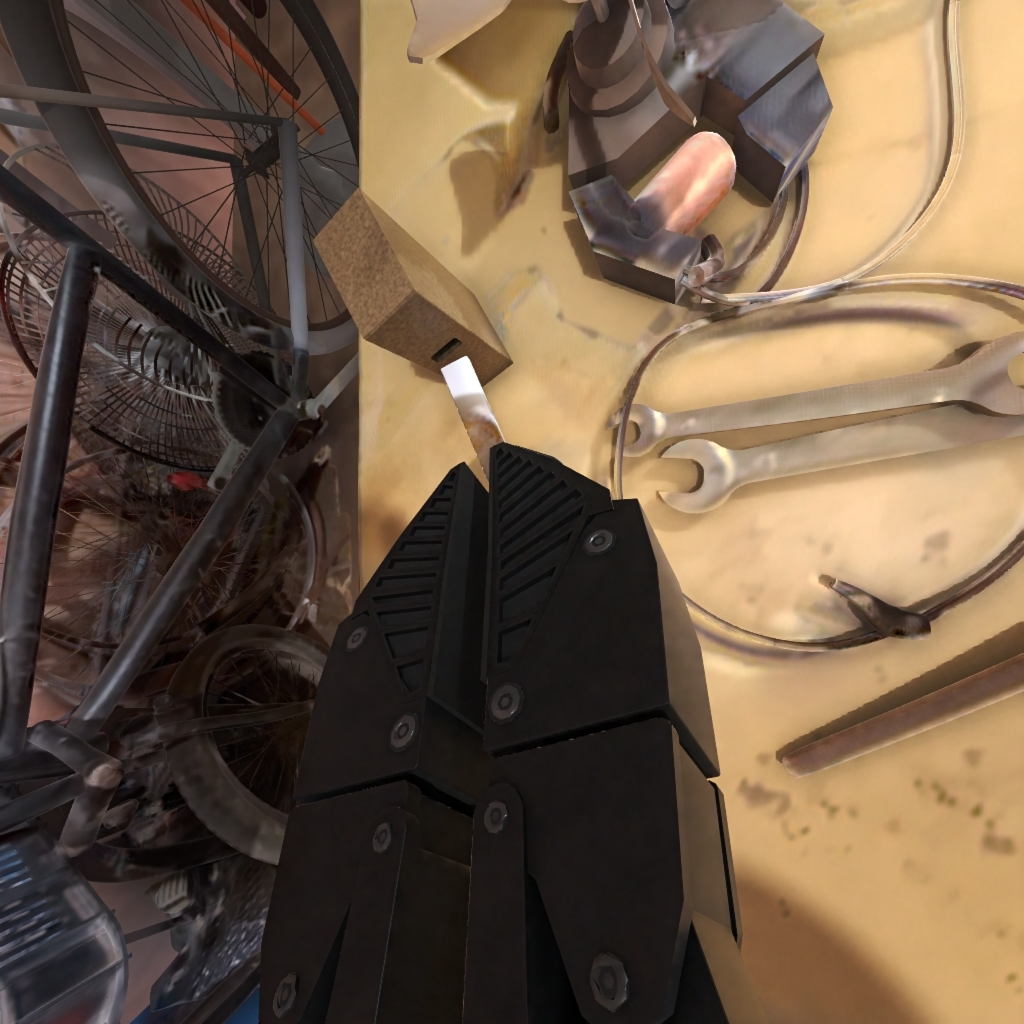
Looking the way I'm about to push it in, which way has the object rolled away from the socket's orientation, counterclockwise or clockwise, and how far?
Clockwise, 13°.

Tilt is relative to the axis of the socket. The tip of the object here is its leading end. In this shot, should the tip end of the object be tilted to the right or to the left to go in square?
It should be tilted to the left.

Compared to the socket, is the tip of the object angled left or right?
Right.

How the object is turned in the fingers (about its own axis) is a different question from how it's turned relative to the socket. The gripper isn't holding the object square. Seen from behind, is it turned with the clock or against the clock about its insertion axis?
It's turned with the clock.

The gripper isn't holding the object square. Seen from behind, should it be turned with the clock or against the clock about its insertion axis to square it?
It should be turned against the clock.

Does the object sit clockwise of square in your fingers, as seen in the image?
Yes

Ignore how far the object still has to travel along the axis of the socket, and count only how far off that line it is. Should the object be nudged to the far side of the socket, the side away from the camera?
Yes
